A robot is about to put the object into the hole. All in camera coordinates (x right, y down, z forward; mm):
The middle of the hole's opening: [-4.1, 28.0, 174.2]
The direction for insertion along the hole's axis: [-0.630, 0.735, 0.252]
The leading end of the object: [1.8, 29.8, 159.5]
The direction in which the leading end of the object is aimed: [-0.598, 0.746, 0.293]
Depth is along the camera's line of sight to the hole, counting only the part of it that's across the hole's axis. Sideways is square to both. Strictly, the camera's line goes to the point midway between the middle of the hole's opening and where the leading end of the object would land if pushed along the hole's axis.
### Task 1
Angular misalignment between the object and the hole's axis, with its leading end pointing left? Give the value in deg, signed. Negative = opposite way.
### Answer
-1

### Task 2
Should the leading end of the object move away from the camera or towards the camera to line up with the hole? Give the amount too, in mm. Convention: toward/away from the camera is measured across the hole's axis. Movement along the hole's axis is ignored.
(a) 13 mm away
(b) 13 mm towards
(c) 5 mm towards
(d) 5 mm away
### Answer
a

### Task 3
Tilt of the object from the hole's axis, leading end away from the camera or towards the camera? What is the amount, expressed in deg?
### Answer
away, 3°

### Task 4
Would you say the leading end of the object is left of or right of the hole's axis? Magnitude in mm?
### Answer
right, 7 mm
